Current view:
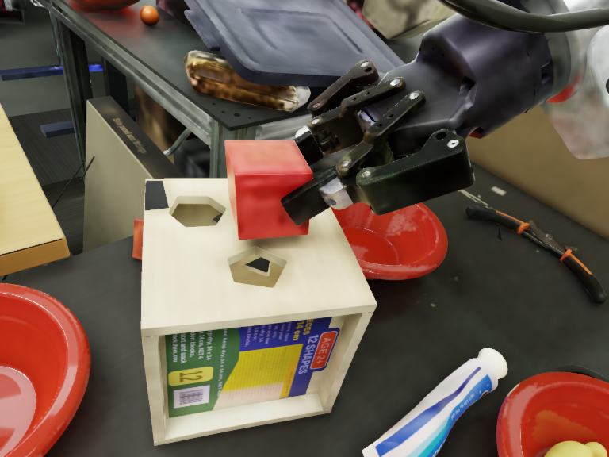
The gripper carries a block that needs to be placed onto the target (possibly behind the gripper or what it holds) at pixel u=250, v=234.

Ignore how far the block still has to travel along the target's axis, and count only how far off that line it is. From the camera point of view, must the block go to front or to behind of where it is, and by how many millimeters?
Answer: To front, 5 mm
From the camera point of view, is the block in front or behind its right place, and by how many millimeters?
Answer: Behind, 5 mm
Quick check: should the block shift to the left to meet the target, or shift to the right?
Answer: It should shift to the left.
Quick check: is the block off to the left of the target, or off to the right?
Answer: It's off to the right.
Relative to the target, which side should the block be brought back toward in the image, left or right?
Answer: Left
